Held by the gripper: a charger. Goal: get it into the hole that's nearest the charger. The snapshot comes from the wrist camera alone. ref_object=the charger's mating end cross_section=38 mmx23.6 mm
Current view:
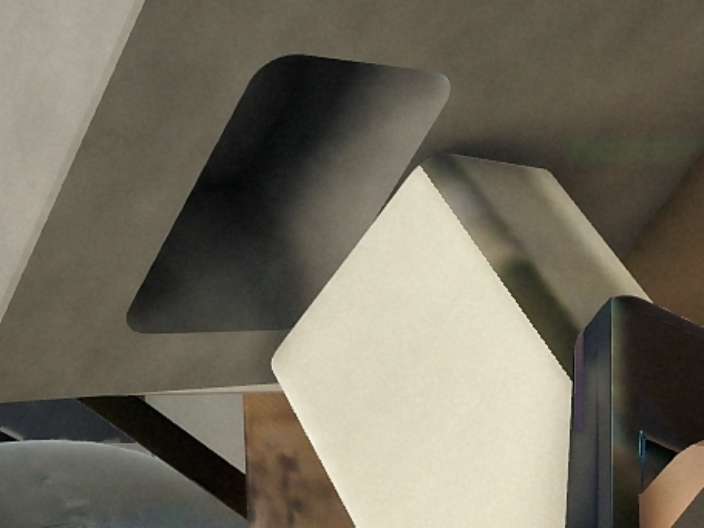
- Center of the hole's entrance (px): [287, 206]
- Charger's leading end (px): [408, 268]
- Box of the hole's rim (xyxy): [114, 49, 463, 336]
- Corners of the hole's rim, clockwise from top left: [261, 49], [463, 75], [307, 328], [114, 336]
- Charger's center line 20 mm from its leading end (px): [489, 396]
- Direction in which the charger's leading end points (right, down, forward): [-0.48, -0.66, 0.57]
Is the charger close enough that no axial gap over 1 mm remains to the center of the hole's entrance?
Yes
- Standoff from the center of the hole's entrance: 0 mm
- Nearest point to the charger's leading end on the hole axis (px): [289, 208]
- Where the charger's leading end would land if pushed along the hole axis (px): [407, 267]
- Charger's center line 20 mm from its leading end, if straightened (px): [487, 395]
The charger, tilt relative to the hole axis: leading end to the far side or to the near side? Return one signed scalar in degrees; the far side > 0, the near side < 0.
-1
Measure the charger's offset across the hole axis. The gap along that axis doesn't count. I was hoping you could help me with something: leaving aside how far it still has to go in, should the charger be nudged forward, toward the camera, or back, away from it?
forward
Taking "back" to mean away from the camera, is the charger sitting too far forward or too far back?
too far back
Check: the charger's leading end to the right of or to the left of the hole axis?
Right
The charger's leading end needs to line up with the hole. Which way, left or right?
Left
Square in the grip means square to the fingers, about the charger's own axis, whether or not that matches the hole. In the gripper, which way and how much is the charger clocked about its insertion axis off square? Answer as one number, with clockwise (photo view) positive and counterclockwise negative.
9°
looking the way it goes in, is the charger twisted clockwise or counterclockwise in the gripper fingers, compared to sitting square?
clockwise
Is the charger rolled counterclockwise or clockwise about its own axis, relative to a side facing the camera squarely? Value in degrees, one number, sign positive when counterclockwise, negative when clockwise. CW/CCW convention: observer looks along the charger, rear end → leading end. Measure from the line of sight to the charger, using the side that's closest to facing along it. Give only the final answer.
35
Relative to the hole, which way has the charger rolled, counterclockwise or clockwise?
Clockwise
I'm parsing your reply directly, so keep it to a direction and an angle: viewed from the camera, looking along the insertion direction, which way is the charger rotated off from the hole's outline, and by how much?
clockwise 6°
